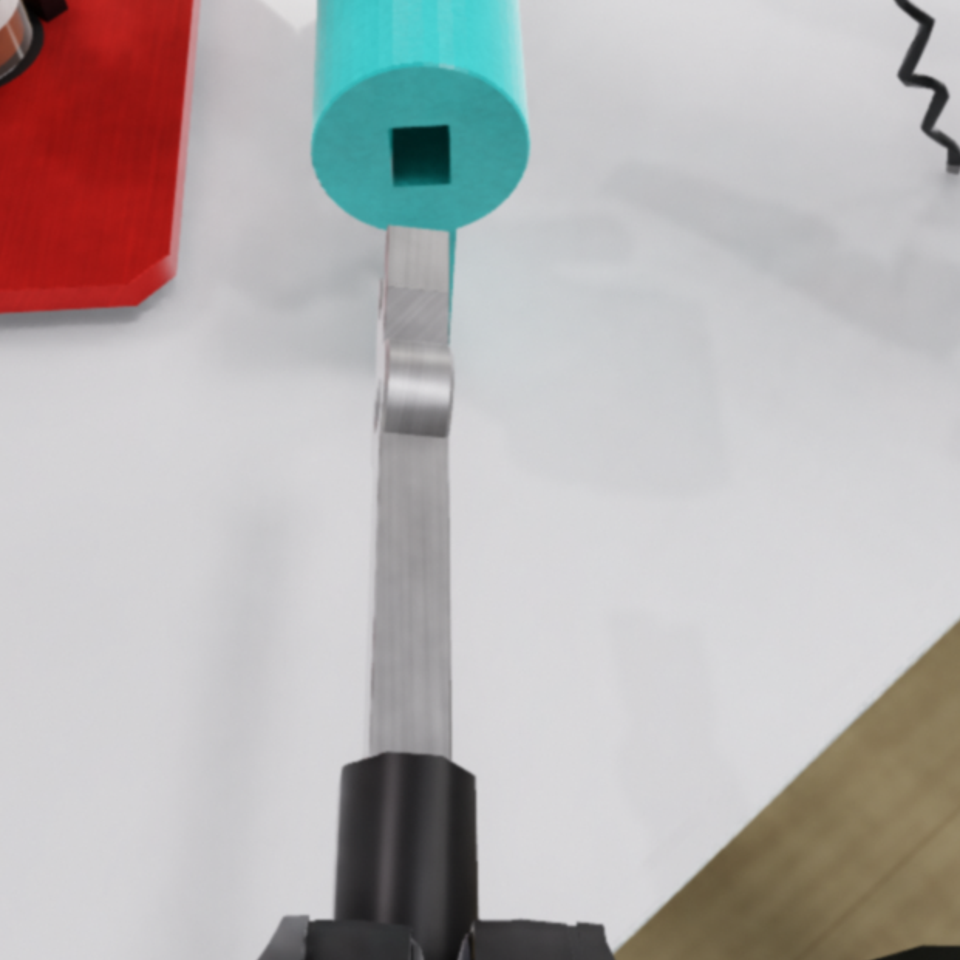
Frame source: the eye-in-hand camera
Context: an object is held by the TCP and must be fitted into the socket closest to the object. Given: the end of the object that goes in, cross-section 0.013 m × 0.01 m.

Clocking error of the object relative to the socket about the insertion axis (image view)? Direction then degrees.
CW 10 deg
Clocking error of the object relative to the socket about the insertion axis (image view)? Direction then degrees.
CW 10 deg
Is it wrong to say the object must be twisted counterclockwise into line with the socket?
No
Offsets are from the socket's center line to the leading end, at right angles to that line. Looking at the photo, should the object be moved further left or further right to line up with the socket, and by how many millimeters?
Further right, 1.6 mm
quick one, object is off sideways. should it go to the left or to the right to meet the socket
to the right
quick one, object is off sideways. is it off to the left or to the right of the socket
to the left
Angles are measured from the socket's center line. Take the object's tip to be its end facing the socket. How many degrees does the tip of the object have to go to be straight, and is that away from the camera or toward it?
6°, toward the camera
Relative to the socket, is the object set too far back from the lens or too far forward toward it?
Too far forward toward the lens, 8.5 mm.
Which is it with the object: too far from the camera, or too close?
Too close to the camera, 8.5 mm.
